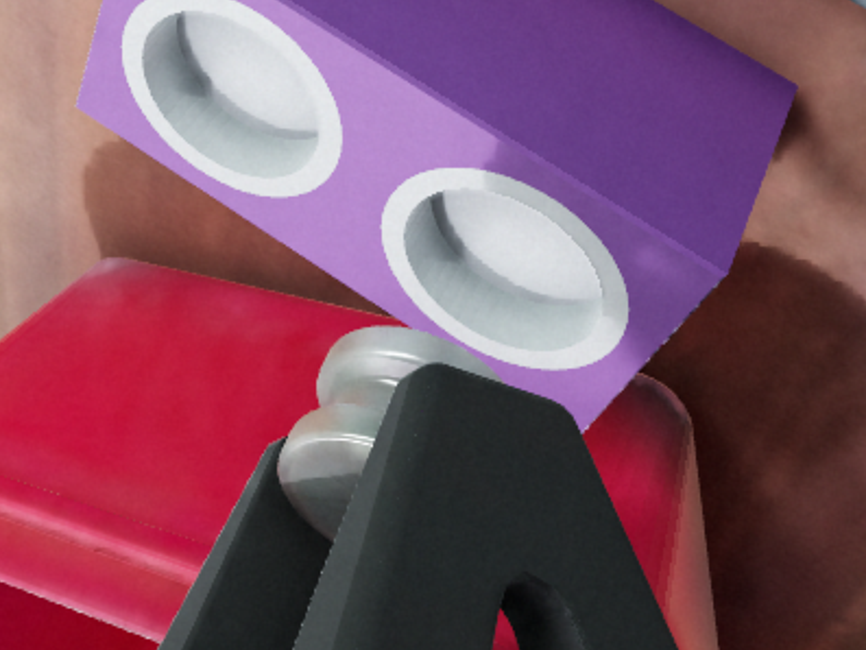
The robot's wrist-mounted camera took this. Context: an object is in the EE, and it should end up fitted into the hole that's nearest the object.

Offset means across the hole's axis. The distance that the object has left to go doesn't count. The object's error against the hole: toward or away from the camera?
Toward

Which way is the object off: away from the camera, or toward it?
toward
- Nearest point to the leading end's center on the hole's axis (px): (401, 451)

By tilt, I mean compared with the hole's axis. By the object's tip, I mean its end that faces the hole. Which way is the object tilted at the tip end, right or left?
Left
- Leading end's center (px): (424, 395)
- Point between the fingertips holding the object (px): (413, 419)
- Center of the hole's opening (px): (500, 272)
